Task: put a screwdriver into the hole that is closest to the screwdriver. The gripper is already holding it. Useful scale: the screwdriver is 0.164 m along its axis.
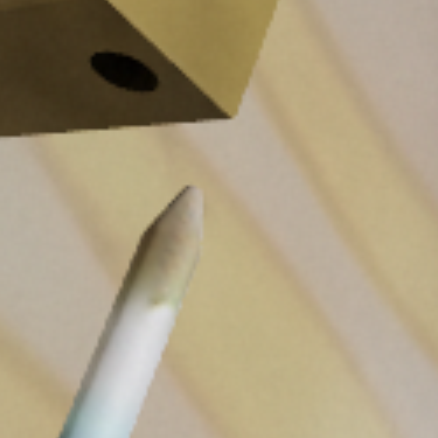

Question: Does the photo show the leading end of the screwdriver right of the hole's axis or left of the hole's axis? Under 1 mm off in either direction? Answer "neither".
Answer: Right

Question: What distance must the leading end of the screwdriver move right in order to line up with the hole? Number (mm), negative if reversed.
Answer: -10

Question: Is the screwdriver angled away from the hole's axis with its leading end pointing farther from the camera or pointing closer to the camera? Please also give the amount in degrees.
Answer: 5.2 deg farther

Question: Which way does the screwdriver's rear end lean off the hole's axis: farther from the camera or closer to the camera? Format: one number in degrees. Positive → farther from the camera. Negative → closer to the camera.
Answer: -5.2
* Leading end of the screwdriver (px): (193, 188)
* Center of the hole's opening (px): (124, 72)
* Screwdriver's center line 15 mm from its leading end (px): (140, 329)
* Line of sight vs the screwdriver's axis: 61.5 deg
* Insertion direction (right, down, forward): [0.35, -0.90, 0.24]
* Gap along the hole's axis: 8 mm
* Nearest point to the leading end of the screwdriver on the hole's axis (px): (93, 150)
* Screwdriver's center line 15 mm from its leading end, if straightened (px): (139, 335)
